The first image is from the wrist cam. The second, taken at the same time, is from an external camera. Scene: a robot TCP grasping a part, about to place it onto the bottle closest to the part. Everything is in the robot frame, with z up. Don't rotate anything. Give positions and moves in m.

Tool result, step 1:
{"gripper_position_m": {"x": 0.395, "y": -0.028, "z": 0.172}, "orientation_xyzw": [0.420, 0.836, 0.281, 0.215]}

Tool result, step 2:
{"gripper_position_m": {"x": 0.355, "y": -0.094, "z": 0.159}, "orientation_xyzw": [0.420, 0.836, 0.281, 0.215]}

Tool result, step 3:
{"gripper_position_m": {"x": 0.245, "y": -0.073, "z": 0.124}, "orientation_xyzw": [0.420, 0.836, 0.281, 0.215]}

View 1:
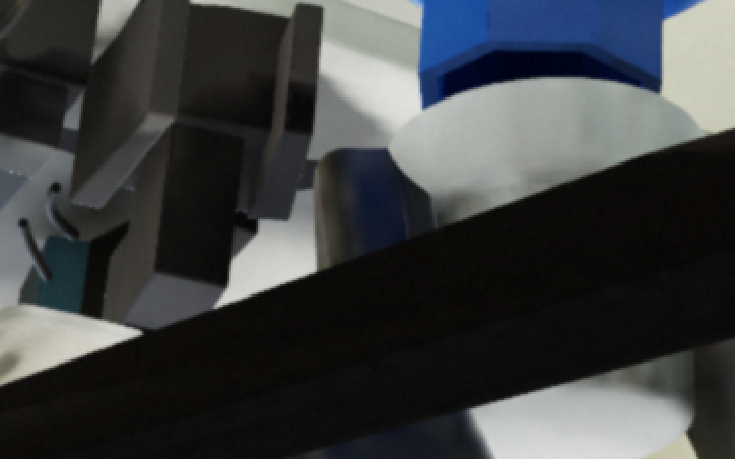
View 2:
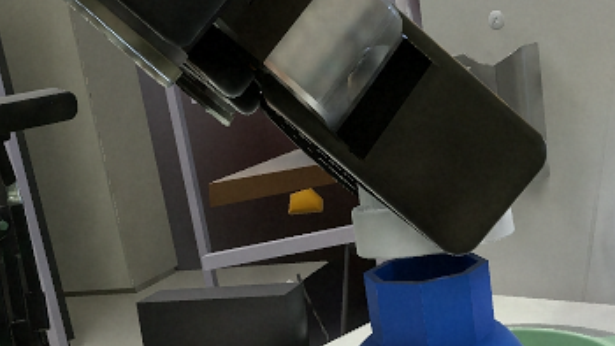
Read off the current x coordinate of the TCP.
0.245 m
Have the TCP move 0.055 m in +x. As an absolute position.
{"x": 0.300, "y": -0.073, "z": 0.124}
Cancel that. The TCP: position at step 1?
{"x": 0.395, "y": -0.028, "z": 0.172}
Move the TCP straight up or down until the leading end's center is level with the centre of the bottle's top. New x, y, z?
{"x": 0.245, "y": -0.073, "z": 0.121}
